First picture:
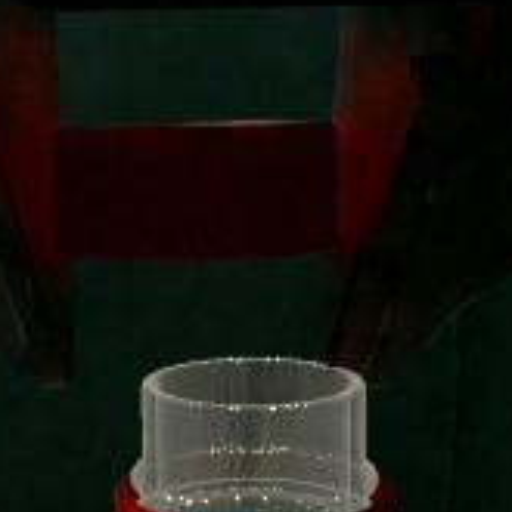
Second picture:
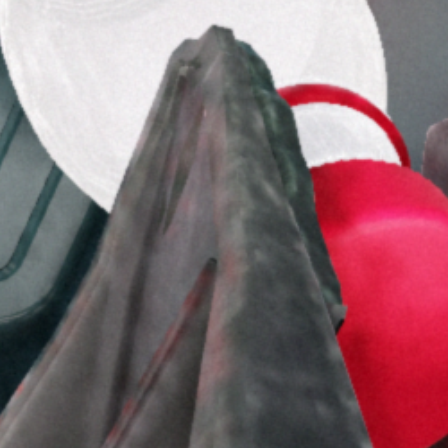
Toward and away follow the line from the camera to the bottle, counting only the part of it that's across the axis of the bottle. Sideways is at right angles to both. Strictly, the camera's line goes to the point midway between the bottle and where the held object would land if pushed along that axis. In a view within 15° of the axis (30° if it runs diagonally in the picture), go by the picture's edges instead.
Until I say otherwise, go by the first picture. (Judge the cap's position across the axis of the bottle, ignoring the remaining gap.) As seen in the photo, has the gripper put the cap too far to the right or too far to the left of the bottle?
It has put it too far to the left.
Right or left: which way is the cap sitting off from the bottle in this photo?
left
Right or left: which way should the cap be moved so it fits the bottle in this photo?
right
